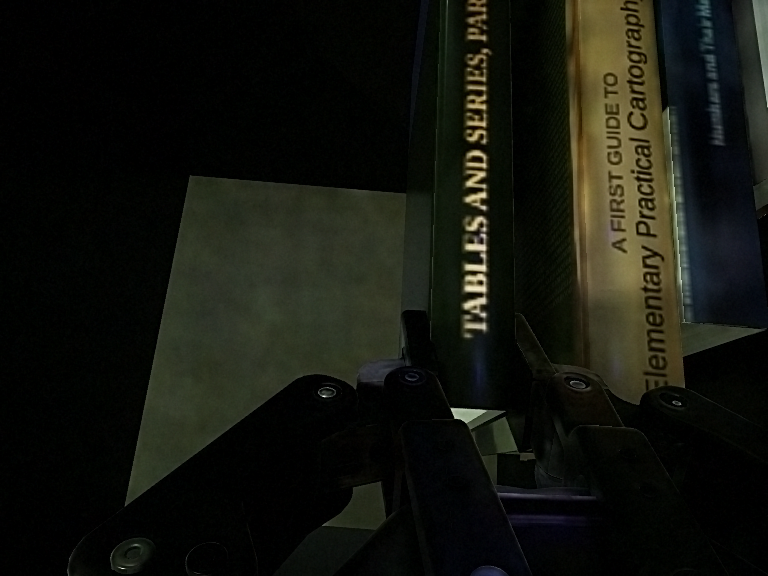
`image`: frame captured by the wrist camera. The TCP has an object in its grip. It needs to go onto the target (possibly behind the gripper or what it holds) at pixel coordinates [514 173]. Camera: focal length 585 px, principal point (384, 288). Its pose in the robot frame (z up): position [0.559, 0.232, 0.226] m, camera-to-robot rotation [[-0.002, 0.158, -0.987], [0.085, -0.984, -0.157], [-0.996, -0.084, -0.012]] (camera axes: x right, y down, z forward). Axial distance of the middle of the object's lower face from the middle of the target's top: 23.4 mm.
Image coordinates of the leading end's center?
(465, 168)

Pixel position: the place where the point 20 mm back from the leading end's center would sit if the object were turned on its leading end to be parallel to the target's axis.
(420, 164)

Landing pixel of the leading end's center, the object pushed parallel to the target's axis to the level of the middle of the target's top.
(517, 173)

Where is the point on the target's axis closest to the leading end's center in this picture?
(463, 169)

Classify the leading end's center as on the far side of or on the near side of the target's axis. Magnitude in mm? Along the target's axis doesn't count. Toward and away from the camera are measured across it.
near side, 7 mm

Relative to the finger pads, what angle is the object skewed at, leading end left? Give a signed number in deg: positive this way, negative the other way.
-88

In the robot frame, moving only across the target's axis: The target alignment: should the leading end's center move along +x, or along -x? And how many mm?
-x, 7 mm

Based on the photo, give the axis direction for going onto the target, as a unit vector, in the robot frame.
[0.00, 0.00, -1.00]

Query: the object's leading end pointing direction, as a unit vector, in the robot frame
[0.00, 0.02, -1.00]

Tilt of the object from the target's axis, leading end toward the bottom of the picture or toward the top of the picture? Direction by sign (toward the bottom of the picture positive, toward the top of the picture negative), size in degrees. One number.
-1

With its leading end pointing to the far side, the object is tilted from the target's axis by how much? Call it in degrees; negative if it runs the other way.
0

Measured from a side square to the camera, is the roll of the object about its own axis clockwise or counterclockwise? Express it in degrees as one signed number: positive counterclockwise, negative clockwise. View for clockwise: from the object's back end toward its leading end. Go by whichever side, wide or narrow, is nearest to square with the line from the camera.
31

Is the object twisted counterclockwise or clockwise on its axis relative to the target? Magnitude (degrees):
counterclockwise, 1°

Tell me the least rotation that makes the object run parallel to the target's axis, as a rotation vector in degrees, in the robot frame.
[-1, 0, 0]

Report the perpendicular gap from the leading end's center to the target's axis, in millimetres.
7 mm
